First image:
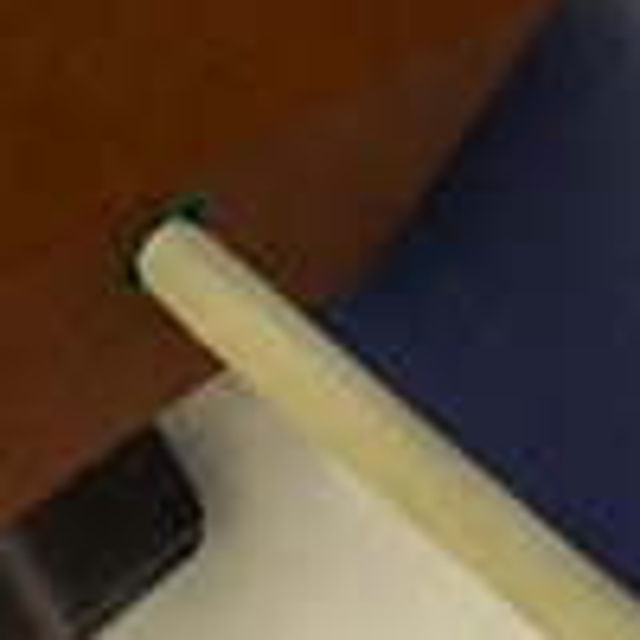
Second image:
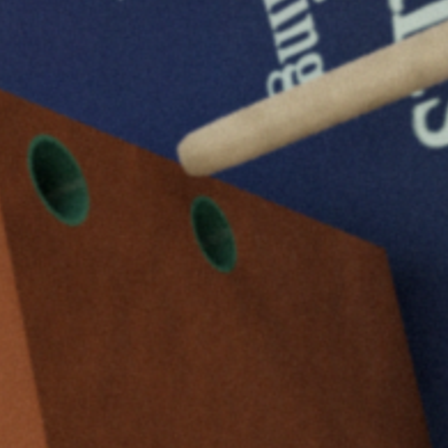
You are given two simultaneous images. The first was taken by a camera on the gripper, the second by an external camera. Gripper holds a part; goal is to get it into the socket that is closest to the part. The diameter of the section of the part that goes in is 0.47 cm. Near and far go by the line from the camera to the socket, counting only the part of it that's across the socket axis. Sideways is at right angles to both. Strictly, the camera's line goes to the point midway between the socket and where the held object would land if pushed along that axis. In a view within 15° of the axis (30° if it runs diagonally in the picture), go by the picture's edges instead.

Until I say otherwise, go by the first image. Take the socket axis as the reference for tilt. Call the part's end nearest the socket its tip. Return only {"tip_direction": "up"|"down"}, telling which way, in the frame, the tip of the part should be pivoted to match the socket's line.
{"tip_direction": "up"}

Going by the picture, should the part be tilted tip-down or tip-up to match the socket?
tip-up

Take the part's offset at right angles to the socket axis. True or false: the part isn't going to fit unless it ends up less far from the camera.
False

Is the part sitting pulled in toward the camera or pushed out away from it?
Pulled in toward the camera, 9 mm.

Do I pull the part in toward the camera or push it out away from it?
Push it out away from the camera, 9 mm.

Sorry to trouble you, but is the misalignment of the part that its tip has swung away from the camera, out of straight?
No
